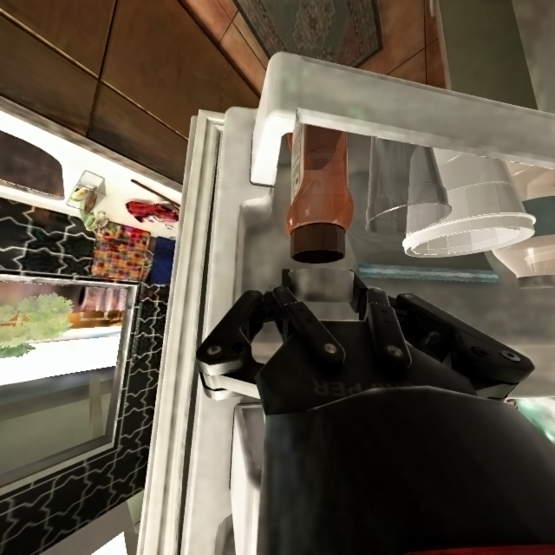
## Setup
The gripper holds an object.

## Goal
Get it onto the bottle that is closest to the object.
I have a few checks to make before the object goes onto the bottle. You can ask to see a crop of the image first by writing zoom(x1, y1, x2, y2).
zoom(260, 210, 370, 320)
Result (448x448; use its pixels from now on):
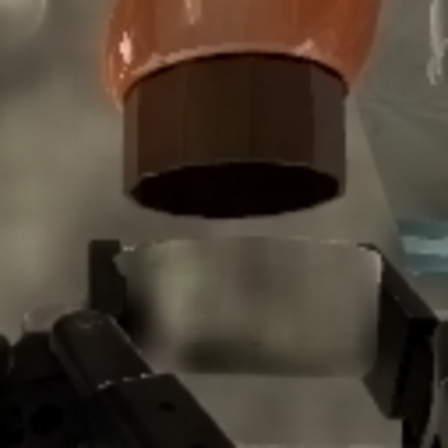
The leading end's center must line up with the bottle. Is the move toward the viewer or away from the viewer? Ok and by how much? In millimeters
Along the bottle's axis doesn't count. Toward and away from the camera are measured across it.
Can't tell exactly from this view: probably between 2 mm toward and 11 mm away. I'd look again from closer, or from another side.
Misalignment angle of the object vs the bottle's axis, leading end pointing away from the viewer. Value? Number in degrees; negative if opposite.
-1
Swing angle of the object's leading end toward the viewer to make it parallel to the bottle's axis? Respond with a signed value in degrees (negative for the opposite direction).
-1
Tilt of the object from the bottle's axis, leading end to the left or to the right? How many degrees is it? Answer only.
Right, 1°
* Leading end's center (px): (241, 260)
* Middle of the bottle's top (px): (231, 194)
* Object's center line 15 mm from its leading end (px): (241, 331)
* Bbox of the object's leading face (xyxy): [114, 235, 380, 278]
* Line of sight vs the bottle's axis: 75°
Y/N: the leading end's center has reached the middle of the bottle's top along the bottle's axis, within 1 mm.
No
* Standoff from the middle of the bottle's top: 15 mm
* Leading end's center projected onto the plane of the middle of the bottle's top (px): (241, 191)
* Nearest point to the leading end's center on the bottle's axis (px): (231, 262)
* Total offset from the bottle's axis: 3 mm
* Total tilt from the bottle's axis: 1°
